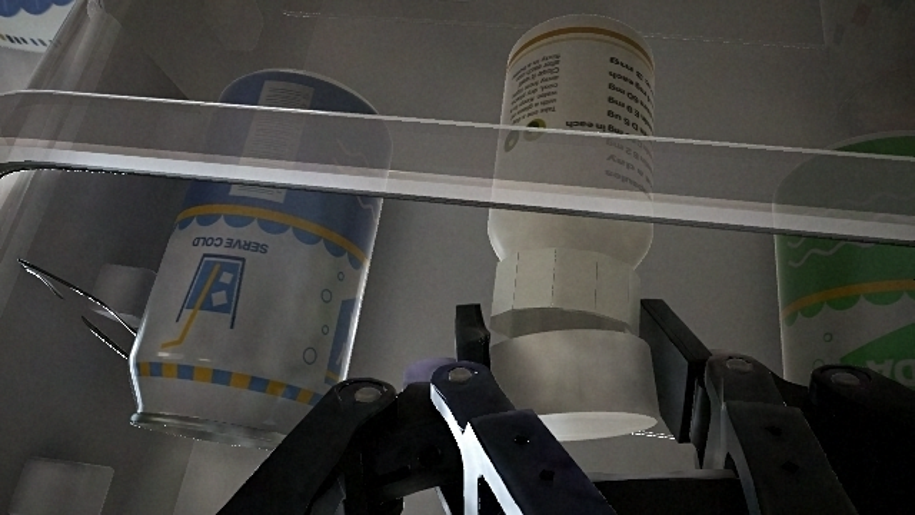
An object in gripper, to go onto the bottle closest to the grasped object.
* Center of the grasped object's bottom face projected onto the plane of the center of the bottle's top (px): (563,338)
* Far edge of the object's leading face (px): (560,376)
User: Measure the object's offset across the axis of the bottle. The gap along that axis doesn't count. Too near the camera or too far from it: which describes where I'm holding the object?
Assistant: Too far from it.
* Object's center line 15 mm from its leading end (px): (568,413)
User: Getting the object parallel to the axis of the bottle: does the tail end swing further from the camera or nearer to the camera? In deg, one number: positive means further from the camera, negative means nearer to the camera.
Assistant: 2
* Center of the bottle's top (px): (561,332)
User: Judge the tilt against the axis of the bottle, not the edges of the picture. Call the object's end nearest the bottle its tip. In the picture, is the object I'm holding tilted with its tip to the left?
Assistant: Yes
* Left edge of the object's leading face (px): (478,361)
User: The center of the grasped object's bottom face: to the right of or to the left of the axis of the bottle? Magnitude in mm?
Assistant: Right, 1 mm
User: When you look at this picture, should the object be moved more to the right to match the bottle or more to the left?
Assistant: left
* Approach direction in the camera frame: [0.14, -0.92, 0.37]
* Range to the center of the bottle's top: 16.1 cm
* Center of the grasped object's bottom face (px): (562,355)
